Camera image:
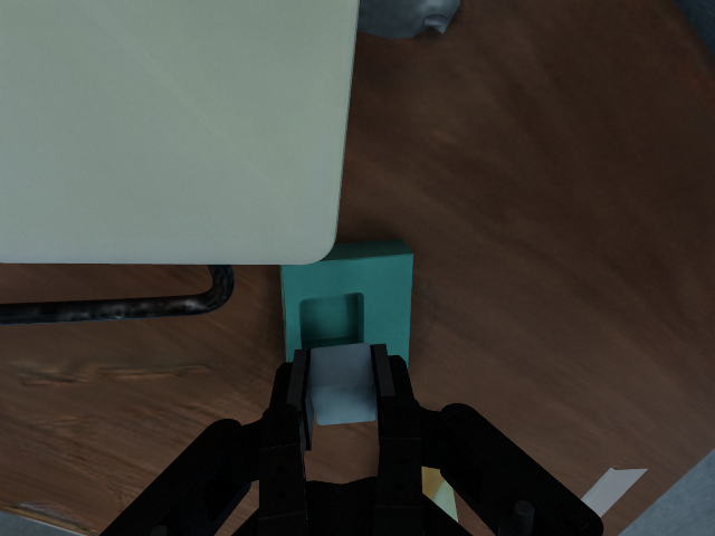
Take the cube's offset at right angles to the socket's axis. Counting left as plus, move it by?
-1 mm
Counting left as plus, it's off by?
1 mm
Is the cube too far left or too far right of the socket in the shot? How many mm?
Left, 1 mm
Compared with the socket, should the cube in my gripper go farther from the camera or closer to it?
It should go closer to the camera.
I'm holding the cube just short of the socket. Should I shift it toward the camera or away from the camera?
I should shift it toward the camera.
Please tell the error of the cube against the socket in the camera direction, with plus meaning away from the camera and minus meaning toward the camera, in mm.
+3 mm
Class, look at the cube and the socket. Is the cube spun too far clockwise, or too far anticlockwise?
anticlockwise
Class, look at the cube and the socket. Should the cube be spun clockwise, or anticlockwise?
clockwise
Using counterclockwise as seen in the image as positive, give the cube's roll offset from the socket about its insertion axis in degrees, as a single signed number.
5
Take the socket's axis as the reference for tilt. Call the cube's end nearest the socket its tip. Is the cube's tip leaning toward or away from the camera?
It's leaning toward the camera.
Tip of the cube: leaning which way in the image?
Right
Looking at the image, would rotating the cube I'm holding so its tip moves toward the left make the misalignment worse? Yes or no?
No
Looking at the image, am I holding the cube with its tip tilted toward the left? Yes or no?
No
